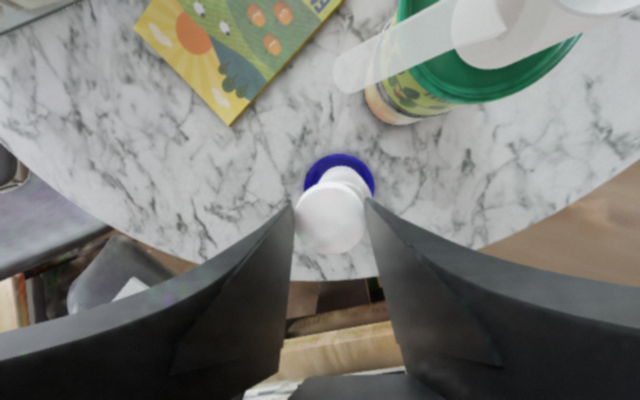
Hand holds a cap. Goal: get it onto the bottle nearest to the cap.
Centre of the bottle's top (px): [341, 209]
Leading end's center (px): [329, 214]
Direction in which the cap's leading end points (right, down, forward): [0.02, -0.31, 0.95]
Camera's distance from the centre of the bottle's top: 15.6 cm

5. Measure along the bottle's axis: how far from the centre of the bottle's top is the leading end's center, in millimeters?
Hard to tell from this far: about 12 to 28 mm. A closer look would settle it.
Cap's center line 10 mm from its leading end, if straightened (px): [329, 219]
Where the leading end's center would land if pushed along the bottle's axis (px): [330, 207]

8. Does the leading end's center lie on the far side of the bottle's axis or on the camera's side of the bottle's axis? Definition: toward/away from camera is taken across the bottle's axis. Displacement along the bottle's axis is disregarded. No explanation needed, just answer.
Camera's side
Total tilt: 5.2°
